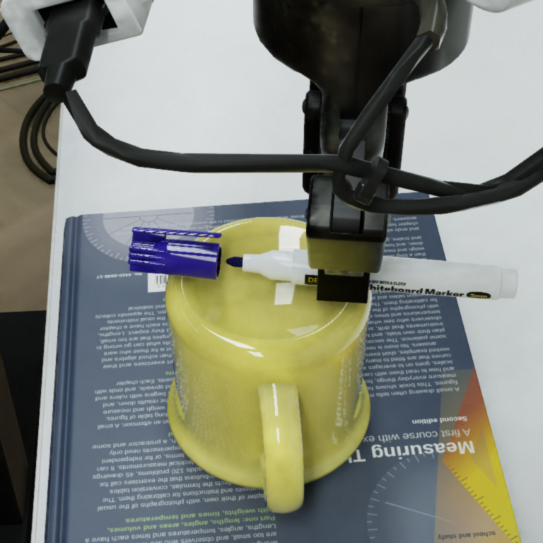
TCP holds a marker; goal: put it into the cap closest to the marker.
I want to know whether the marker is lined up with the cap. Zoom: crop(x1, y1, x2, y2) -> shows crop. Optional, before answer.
crop(200, 200, 300, 300)
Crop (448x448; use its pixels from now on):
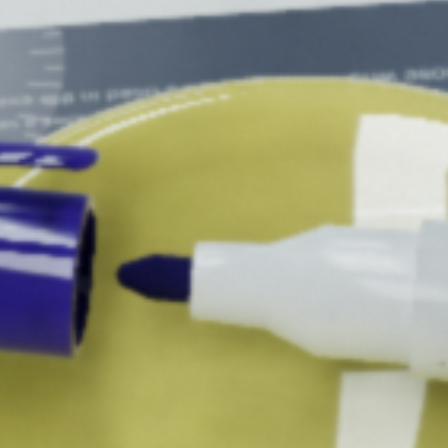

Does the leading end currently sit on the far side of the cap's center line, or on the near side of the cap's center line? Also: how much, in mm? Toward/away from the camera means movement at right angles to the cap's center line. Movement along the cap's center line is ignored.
Hard to tell from this view: probably between 4.0 mm to the near side and 7.0 mm to the far side. I'd look again from closer, or from another side.

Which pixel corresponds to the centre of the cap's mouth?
[84, 277]

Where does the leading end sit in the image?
[115, 274]

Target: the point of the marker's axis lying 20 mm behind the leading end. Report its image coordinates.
[326, 290]

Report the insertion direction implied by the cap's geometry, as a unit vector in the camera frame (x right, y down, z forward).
[-0.99, -0.10, 0.07]

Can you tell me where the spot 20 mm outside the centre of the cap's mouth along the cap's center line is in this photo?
[295, 298]

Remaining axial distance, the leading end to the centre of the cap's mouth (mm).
2.7 mm

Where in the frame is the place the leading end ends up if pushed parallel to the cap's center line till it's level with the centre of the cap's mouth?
[86, 271]

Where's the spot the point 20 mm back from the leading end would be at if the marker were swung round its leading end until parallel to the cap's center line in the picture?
[326, 294]
